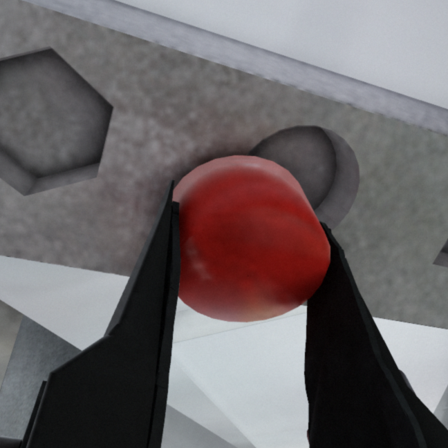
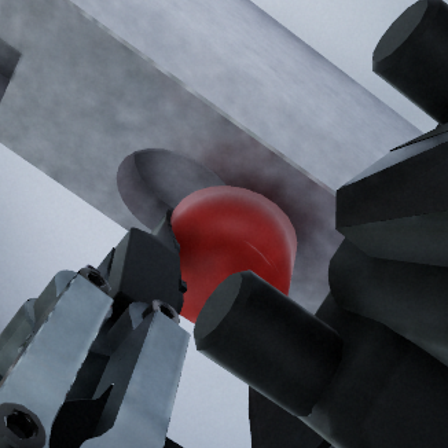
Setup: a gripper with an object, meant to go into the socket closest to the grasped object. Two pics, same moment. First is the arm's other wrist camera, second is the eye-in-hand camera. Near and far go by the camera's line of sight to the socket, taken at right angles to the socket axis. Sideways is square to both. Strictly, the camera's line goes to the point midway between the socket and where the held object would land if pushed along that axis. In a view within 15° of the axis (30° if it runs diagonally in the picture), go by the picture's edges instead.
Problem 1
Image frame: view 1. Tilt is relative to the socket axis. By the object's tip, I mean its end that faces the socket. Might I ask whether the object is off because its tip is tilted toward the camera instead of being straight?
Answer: Yes

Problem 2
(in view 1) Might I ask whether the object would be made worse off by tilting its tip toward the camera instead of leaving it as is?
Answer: Yes

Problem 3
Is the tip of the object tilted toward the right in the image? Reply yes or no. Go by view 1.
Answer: yes

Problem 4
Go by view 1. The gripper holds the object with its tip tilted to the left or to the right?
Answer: The tip is tilted to the right.

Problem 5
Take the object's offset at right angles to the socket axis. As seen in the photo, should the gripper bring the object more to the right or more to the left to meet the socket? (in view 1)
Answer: It should bring it more to the right.
